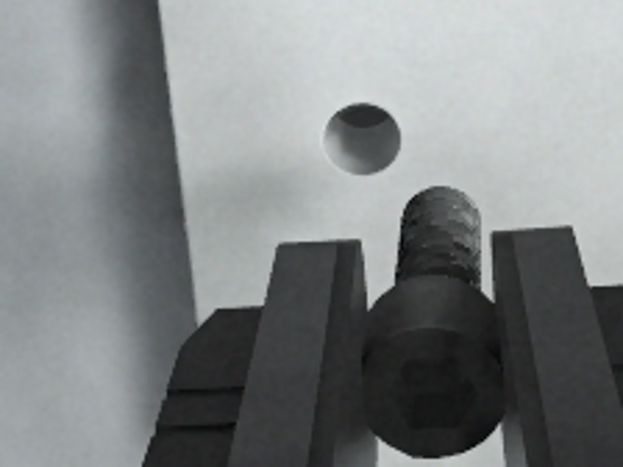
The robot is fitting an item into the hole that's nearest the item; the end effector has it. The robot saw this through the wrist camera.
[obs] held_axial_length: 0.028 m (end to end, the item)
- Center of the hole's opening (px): (361, 140)
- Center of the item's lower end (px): (440, 220)
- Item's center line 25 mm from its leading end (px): (432, 373)
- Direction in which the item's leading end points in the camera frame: [0.04, -0.27, 0.96]
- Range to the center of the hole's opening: 14.9 cm
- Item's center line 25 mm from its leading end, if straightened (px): (454, 367)
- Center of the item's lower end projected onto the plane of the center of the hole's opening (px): (433, 134)
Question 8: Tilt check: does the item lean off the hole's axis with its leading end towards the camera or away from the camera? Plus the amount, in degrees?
Towards, 1 deg
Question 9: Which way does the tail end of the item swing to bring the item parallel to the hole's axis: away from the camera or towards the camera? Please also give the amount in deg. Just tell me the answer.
Towards, 1 deg
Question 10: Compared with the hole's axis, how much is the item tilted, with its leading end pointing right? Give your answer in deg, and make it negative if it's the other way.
4
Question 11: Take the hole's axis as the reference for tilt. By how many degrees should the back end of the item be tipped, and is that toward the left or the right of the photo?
4°, toward the right.
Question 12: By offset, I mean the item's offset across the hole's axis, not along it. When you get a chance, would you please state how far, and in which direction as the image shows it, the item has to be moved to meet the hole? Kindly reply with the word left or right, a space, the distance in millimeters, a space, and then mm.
left 8.3 mm
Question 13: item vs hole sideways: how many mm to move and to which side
8.3 mm, left
